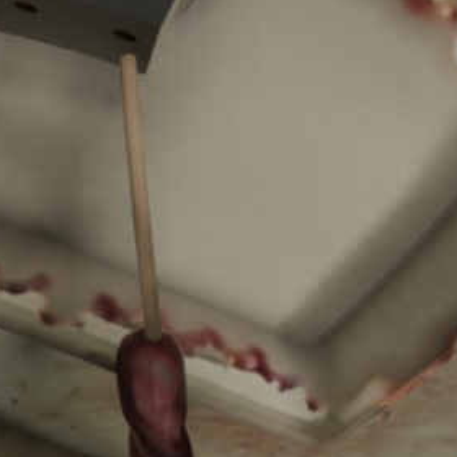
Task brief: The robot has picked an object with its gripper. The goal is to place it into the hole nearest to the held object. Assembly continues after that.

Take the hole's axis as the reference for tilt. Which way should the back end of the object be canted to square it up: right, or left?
It should be canted left.
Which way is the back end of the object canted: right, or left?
It's canted right.
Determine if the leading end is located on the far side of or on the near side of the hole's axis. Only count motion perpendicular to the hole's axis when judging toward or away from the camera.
Far side
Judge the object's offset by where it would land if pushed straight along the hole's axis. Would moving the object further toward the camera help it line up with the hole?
Yes
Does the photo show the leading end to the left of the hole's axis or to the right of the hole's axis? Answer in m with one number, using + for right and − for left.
0.0026
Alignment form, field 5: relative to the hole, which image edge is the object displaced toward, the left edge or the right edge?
Right edge
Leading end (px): (127, 56)
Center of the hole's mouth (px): (125, 35)
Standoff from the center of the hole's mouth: 0.0025 m
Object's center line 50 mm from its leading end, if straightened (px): (52, 240)
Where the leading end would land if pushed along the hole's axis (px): (130, 48)
